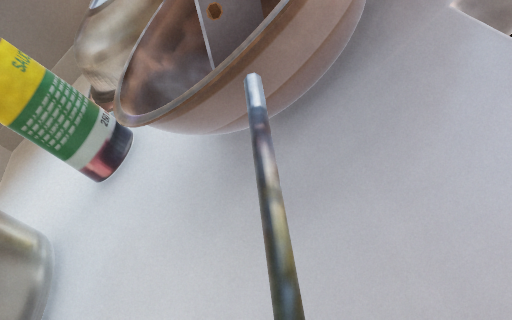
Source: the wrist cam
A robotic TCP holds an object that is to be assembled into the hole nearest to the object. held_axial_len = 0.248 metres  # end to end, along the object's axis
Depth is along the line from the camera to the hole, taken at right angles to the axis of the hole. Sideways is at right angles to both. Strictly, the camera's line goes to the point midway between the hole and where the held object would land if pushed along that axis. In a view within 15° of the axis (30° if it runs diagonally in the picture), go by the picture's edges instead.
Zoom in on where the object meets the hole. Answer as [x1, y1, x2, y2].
[150, 0, 300, 150]
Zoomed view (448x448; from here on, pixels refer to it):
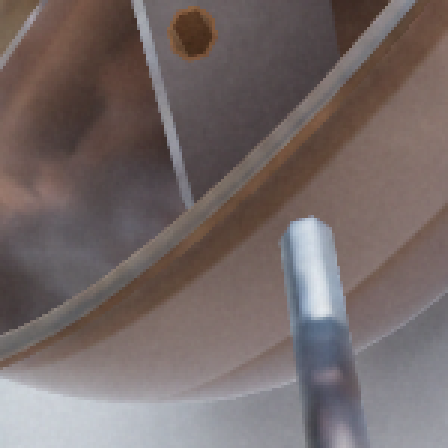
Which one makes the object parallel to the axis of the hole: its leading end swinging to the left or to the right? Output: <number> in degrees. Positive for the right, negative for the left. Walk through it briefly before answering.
Leading end at [307, 243]
50 mm back along its center line: [336, 435]
If it were straight, that would be at [404, 419]
The difference has a component of 67.1 px to the left
At about 9.17 px/mm, that's 67.1 / 9.17 = 7.3 mm
Its rear end leans asin(7.3 / 50) = 8° that way, so its leading end points to the right
Final answer: -8
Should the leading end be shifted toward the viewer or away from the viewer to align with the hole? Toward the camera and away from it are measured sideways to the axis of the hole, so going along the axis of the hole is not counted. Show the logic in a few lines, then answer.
Leading end at [307, 243], hole at [192, 33]
Gap along the axis ≈ 120.9 mm
Pushed straight in, it lands at [181, 18]
Its miss has a component of 19.3 px toward the viewer
Scale that way ≈ 4.88 px/mm
Offset = 19.3 / 4.88 = 4.0 mm
Final answer: Away
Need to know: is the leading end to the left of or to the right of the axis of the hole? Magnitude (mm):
0.4 mm left
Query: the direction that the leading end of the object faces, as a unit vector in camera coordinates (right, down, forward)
[-0.07, -0.55, 0.83]
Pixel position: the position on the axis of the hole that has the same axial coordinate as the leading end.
[322, 264]
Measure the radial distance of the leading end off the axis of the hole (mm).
4.0
